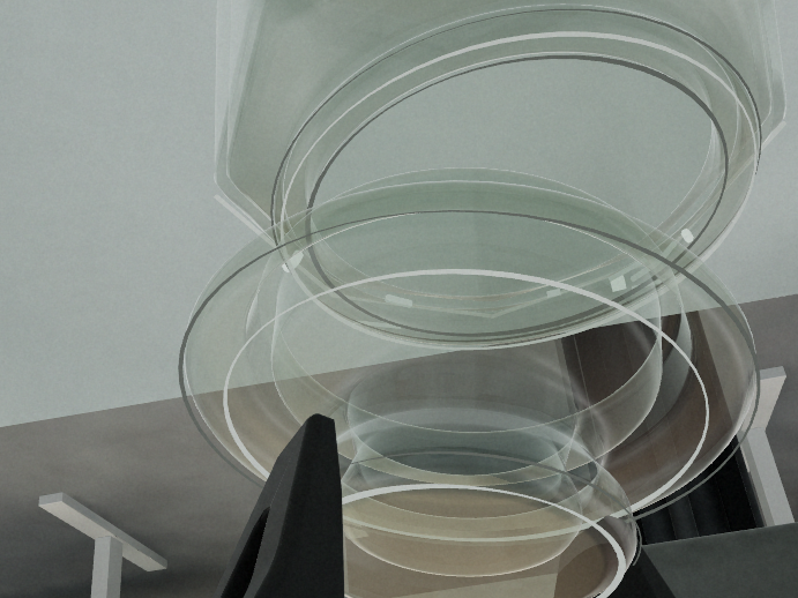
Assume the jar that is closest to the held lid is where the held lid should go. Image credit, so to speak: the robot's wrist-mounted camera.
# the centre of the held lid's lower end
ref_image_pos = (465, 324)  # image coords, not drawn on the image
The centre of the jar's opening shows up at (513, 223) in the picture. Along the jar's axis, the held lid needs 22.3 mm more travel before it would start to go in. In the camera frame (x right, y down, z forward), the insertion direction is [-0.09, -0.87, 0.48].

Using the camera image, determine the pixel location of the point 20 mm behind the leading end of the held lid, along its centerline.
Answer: (461, 413)
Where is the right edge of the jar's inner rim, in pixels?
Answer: (726, 182)
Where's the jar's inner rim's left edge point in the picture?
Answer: (313, 263)
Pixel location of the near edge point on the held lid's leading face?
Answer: (434, 163)
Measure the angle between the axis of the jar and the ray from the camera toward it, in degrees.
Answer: 52.1 degrees
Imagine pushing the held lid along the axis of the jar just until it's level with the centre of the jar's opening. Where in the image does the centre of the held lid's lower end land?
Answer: (450, 230)
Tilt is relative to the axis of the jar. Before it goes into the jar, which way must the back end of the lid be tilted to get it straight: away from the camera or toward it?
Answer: The back end must be tilted 8.5° away from the camera.
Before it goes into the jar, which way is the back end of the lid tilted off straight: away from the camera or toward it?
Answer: The back end is tilted 8.5° toward the camera.
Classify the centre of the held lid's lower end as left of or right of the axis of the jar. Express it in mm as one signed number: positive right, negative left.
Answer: -12.5
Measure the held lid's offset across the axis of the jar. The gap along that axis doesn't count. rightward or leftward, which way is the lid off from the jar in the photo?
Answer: leftward
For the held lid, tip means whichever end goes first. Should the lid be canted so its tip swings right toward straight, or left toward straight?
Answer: Left
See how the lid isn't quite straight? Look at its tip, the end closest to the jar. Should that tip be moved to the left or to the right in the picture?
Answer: Left
